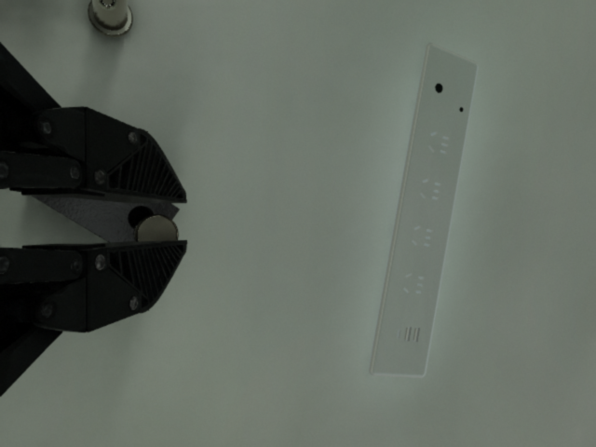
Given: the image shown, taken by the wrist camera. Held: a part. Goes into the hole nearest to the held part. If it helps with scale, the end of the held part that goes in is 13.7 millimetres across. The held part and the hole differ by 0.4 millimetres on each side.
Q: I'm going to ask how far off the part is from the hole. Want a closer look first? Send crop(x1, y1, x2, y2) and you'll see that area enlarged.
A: crop(100, 180, 200, 280)
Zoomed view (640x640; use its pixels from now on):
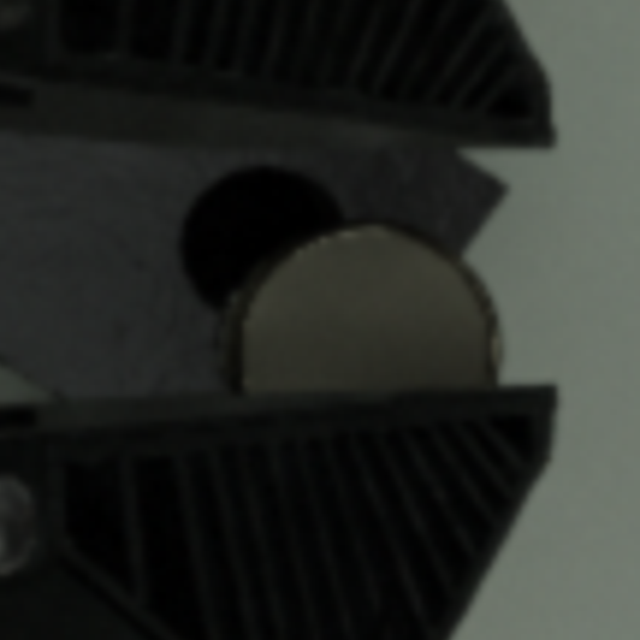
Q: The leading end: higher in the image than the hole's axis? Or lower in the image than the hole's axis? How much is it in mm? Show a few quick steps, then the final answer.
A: Leading end at [294, 344], hole at [266, 246]
Gap along the axis ≈ 2.6 mm
Pushed straight in, it lands at [293, 342]
Its miss has a component of 96.6 px down in the image
Scale that way ≈ 11.06 px/mm
Offset = 96.6 / 11.06 = 8.7 mm
So: lower, 8.7 mm
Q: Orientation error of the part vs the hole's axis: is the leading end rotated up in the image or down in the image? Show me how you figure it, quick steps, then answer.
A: Leading end at [294, 344]
50 mm back along its center line: [348, 349]
If it were straight, that would be at [333, 389]
The difference has a component of 39.7 px up in the image
At about 13.72 px/mm, that's 39.7 / 13.72 = 2.9 mm
Its rear end leans asin(2.9 / 50) = 3° that way, so its leading end points down in the image
So: down
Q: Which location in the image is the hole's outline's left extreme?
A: [180, 247]
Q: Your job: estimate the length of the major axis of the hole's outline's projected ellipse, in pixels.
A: 171 px
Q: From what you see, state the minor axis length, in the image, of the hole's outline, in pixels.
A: 159 px
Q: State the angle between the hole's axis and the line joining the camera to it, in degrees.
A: 3°
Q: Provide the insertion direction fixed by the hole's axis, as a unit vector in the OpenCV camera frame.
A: [-0.38, -0.04, 0.92]
